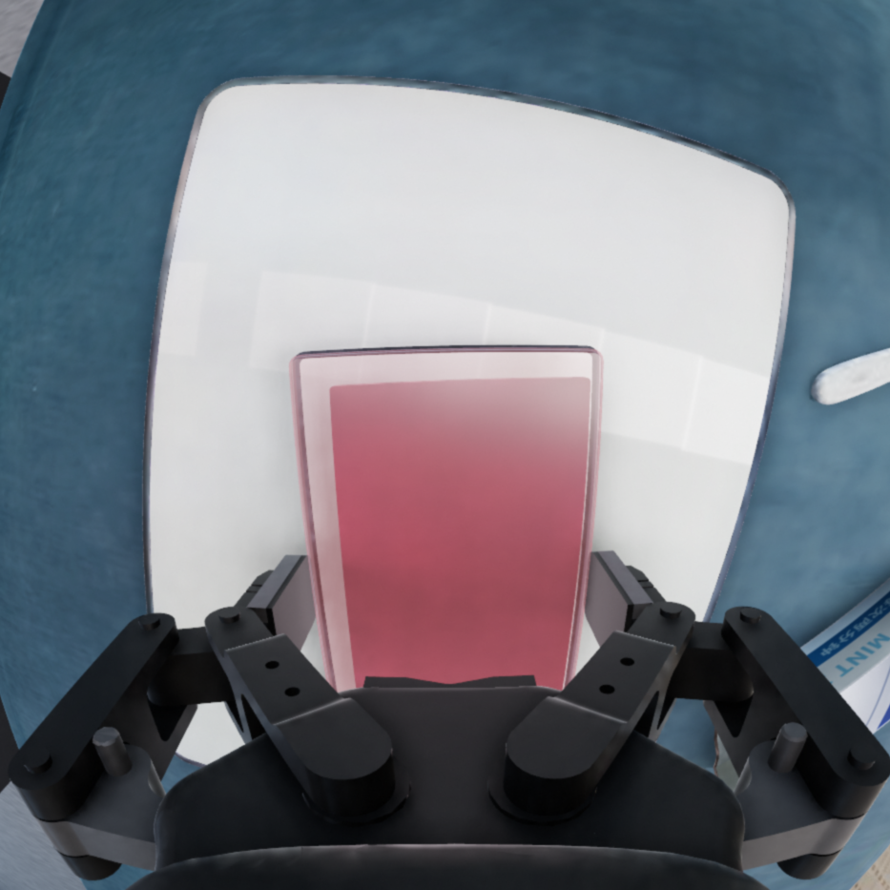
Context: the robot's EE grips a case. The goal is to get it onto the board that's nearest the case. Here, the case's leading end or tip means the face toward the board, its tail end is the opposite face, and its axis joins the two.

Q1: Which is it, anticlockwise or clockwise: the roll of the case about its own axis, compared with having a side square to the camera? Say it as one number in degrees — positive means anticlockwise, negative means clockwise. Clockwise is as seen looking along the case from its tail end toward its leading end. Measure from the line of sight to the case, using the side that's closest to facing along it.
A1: -1
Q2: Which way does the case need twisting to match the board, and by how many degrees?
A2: Clockwise, 11°
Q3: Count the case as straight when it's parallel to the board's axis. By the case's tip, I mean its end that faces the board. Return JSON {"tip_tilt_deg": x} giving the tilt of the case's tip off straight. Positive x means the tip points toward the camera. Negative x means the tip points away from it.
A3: {"tip_tilt_deg": 3}
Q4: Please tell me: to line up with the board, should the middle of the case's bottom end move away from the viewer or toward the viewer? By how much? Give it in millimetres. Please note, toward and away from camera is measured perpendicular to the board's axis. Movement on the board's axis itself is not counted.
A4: toward, 12.5 mm
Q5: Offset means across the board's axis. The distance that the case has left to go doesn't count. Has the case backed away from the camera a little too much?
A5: Yes
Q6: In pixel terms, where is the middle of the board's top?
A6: (442, 521)
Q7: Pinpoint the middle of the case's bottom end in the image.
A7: (449, 576)
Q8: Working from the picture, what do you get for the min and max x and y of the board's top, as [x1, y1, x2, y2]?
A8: [164, 74, 798, 826]
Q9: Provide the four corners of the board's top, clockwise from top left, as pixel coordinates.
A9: (205, 74), (798, 182), (610, 826), (164, 756)
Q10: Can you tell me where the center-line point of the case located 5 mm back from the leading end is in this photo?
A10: (450, 584)
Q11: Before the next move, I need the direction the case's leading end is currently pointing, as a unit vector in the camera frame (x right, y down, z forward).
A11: [0.03, -0.25, 0.97]
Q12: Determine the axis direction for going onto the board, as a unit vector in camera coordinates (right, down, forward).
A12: [0.04, -0.21, 0.98]
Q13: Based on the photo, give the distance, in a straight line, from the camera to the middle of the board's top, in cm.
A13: 16.8 cm
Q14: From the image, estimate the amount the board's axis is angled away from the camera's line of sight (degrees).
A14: 18°
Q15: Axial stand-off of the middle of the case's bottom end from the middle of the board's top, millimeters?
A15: 16.3 mm
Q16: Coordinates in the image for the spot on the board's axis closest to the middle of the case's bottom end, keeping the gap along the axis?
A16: (441, 538)
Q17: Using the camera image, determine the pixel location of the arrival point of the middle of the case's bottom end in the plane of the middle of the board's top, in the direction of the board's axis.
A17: (449, 556)
